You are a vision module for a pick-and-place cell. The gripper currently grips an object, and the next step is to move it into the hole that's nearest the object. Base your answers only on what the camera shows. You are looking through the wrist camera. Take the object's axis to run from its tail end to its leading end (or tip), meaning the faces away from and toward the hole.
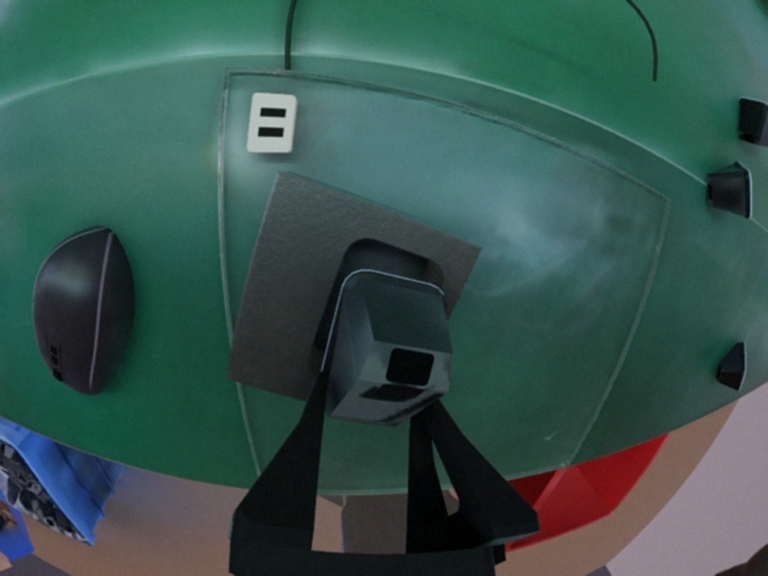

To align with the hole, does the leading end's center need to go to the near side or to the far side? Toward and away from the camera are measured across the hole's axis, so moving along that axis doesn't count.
Near side

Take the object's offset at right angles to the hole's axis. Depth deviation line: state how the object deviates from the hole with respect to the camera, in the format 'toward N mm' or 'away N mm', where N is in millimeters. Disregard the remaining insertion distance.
away 11 mm

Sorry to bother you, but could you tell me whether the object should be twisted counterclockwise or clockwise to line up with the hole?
Clockwise

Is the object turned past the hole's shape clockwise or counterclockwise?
counterclockwise

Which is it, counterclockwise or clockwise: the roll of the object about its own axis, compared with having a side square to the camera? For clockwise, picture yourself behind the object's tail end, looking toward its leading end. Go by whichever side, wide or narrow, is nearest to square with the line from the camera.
Clockwise

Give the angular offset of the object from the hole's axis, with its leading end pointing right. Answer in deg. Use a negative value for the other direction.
1

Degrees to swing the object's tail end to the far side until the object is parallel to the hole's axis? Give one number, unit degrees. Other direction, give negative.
-1

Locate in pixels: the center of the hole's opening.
(373, 324)

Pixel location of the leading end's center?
(377, 348)

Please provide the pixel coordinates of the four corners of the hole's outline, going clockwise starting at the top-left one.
(352, 231), (451, 267), (390, 395), (302, 374)

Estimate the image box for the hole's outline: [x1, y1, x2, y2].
[302, 231, 451, 395]

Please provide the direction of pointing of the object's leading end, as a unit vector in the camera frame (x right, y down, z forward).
[-0.12, -0.37, 0.92]

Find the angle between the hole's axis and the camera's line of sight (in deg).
27

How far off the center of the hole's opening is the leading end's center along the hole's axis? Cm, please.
0.4 cm

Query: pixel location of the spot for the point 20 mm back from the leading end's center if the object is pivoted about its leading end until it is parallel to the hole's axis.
(383, 374)
